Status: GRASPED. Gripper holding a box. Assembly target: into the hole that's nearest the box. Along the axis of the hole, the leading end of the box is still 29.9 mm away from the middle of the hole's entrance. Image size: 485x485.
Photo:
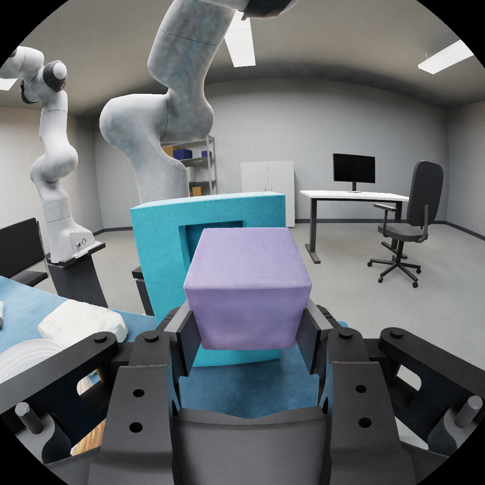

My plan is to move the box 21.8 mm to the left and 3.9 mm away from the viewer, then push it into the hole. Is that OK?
No. Swing the box's tail end 7 degrees to the right and 13 degrees toward the viewer, pivoting on its leading end. Then make that move, and guide it straight in.
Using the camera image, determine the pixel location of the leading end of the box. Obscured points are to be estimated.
(246,261)
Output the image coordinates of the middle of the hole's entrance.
(214,254)
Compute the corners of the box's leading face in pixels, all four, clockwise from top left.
(203,227), (288,226), (281,288), (212,289)
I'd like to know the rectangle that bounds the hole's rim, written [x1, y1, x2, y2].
[178, 220, 248, 285]
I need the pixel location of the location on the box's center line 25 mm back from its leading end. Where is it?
(246,288)
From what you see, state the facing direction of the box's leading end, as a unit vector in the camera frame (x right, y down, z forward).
[0.00, -0.52, 0.86]
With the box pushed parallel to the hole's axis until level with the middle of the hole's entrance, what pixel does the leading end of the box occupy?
(241,246)
